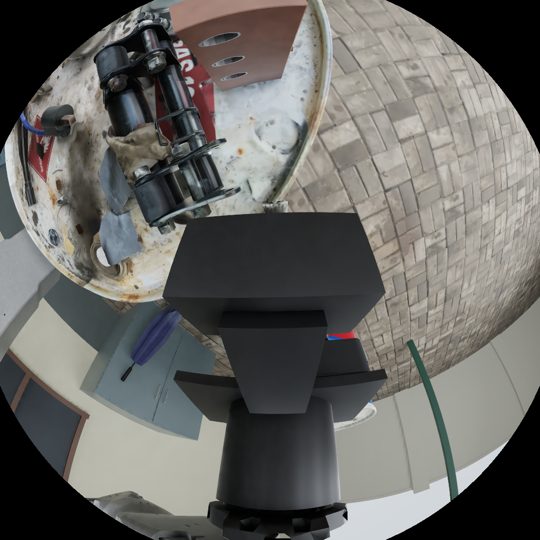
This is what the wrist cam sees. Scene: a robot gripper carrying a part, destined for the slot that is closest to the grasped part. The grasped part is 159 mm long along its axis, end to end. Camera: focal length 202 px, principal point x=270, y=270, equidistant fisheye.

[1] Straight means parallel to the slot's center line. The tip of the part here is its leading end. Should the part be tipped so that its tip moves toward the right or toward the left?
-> Its tip should move toward the left.
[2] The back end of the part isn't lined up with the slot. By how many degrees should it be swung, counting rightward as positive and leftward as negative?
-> +9°
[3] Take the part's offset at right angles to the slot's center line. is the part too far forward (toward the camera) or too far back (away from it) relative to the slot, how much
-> too far forward, 7.1 mm
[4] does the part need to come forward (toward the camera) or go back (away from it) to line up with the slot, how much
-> back, 7.1 mm
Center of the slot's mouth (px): x=228, y=61
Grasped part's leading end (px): x=275, y=201
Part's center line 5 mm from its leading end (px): x=275, y=208
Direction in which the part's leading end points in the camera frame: [-0.06, -0.80, -0.60]
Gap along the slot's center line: 101.6 mm
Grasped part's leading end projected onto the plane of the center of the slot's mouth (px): x=236, y=54
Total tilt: 10°
